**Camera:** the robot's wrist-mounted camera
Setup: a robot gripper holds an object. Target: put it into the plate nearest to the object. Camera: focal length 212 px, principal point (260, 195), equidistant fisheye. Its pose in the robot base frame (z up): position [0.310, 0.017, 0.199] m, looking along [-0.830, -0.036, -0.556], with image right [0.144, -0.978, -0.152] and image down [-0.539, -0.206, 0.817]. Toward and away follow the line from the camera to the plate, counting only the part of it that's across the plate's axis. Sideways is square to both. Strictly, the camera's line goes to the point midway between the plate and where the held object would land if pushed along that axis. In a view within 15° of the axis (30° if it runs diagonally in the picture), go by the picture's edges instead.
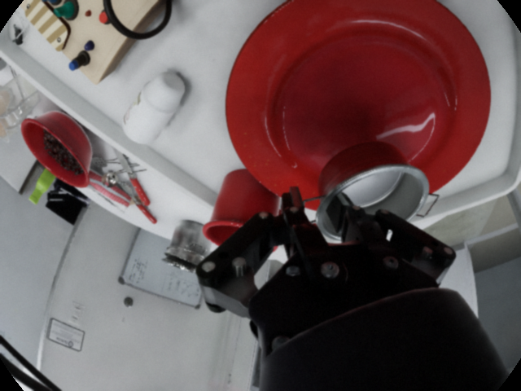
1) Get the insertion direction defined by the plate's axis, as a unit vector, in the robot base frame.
[0.00, 0.00, -1.00]
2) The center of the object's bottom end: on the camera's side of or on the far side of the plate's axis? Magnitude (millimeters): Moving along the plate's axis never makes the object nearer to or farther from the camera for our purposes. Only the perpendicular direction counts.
Far side, 28 mm
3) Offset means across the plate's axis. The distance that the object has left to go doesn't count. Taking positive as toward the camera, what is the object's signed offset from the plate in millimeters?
-28 mm
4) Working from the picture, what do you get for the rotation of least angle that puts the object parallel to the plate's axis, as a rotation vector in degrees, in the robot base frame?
[-6, -7, 0]
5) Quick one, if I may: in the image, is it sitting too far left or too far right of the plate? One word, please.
left
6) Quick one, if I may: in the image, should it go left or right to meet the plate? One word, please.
right
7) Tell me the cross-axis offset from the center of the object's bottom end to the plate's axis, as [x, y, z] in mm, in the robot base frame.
[35.8, 1.1, 0.0]
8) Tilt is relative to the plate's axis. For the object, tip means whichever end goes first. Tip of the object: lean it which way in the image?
Right
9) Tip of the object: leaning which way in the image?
Left
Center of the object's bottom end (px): (362, 178)
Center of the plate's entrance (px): (376, 134)
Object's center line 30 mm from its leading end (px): (372, 204)
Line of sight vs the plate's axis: 41°
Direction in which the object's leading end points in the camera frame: [0.02, -0.76, 0.65]
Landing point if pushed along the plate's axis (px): (359, 161)
